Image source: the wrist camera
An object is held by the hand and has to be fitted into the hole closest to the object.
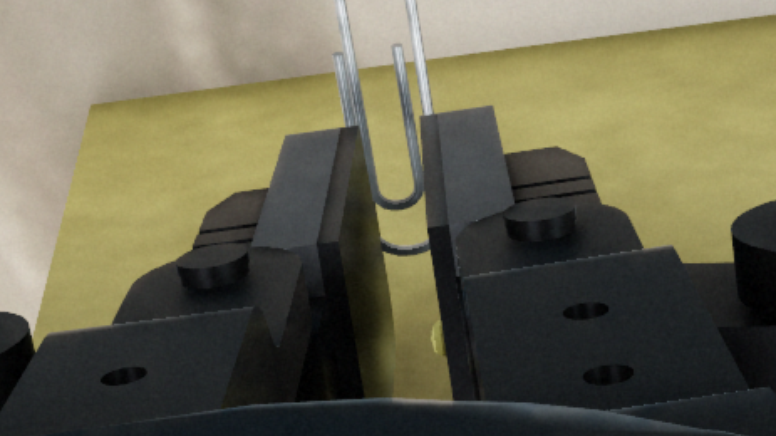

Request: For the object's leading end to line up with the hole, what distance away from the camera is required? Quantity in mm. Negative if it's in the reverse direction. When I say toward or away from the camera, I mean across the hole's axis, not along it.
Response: 2.7

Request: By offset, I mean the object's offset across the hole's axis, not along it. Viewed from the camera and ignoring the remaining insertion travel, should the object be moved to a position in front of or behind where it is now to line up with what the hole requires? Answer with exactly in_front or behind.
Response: behind

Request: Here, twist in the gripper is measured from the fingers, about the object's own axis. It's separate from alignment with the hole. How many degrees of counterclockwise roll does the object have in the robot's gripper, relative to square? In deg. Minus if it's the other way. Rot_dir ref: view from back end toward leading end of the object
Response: 0

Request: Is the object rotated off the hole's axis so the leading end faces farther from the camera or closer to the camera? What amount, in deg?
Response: Farther, 1°

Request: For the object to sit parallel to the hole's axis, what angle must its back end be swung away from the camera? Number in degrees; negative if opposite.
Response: 1
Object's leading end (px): (412, 254)
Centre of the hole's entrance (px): (499, 330)
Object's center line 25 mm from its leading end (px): (372, 11)
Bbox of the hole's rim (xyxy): [429, 303, 572, 357]
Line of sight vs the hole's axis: 56°
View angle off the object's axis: 58°
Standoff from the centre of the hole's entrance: 11.5 mm
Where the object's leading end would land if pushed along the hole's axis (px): (428, 356)
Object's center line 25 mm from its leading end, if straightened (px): (374, 10)
